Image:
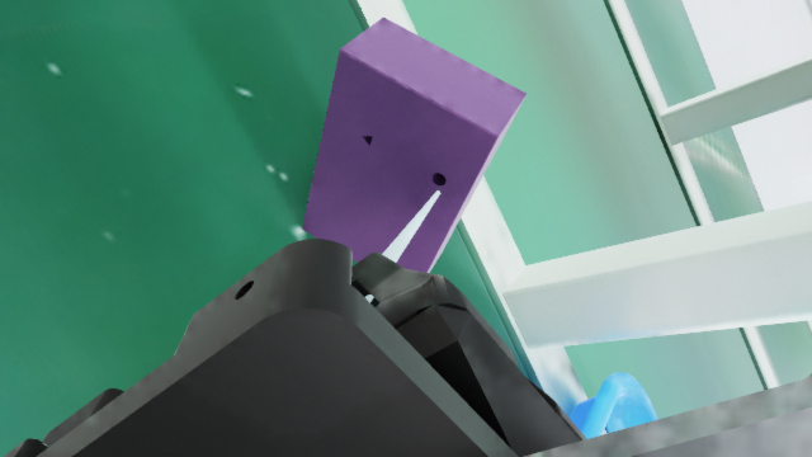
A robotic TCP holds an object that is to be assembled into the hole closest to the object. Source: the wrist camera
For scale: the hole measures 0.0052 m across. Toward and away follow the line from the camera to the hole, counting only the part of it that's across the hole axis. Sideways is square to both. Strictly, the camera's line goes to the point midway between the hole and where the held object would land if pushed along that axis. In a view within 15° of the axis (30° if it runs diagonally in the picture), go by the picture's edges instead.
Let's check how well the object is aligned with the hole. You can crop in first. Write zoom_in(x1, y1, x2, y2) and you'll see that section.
zoom_in(360, 120, 490, 250)
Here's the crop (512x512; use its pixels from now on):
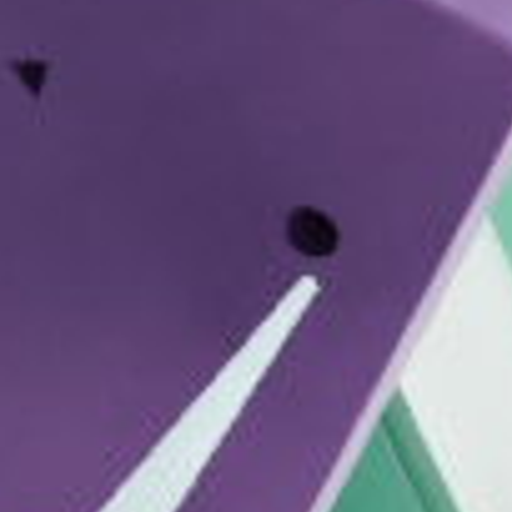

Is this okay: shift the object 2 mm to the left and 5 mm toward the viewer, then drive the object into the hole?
No. That move goes the wrong way. Tilt the object's rear end 16° toward the viewer, pivoting on its leading end. Shift the object 2 mm to the left and 5 mm away from the viewer. Then push it straight in.

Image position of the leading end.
(310, 282)

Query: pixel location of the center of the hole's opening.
(310, 232)

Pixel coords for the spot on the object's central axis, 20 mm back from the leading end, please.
(177, 460)

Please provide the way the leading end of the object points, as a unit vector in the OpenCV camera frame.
[0.54, -0.72, 0.45]

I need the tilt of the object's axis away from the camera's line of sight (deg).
58°

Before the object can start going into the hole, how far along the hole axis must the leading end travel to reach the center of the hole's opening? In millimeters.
10 mm

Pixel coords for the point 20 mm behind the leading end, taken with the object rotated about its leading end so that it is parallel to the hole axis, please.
(205, 430)

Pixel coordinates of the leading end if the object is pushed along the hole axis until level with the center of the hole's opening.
(357, 215)

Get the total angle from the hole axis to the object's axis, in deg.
16°
